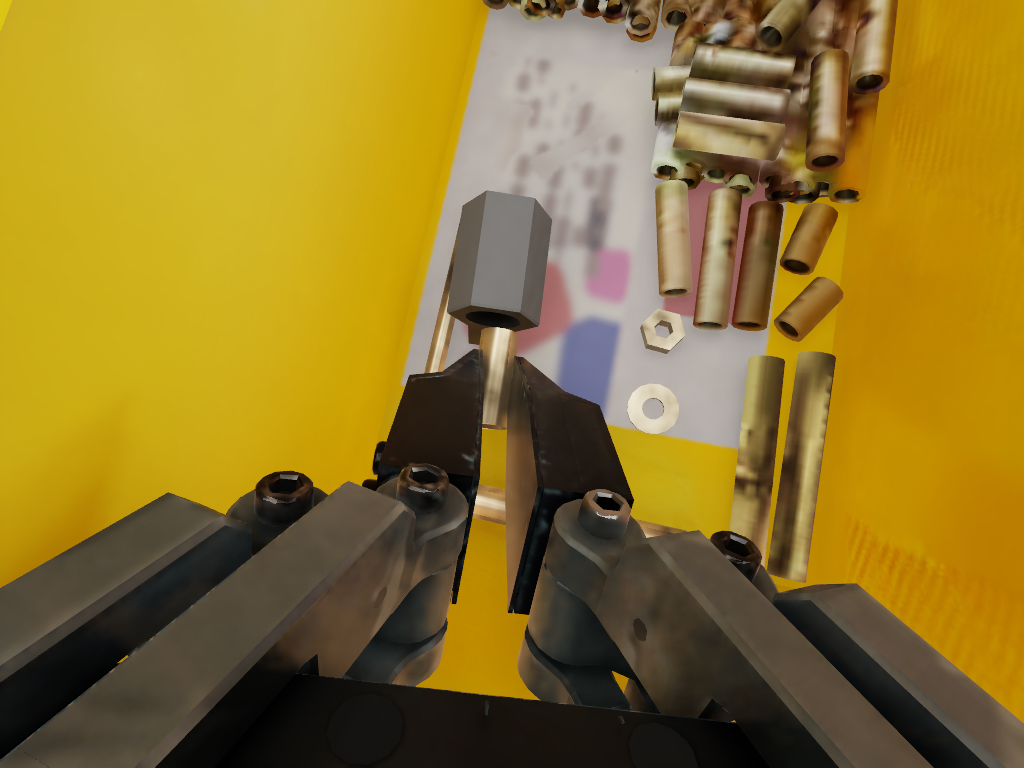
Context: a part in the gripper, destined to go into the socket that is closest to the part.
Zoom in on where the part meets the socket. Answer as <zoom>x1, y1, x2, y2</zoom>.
<zoom>440, 270, 610, 440</zoom>
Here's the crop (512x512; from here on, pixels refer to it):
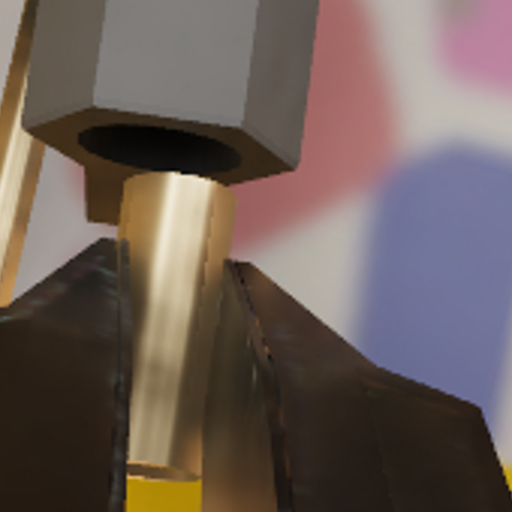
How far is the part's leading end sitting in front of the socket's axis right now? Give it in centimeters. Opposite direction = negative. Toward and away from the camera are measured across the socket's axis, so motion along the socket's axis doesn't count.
0.0
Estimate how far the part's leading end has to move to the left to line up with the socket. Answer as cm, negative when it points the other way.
0.2
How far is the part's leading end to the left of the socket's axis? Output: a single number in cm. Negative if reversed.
-0.2
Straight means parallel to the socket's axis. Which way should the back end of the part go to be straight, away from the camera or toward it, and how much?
Away from the camera, 4 degrees.
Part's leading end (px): x=180, y=192
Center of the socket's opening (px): x=159, y=150
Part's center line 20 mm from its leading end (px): x=143, y=461
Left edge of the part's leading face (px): x=123, y=184
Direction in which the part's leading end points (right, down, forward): [0.12, -0.97, 0.23]
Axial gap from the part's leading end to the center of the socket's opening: 0.3 cm
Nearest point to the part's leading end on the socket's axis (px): x=154, y=189
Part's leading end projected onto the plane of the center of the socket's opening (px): x=185, y=153
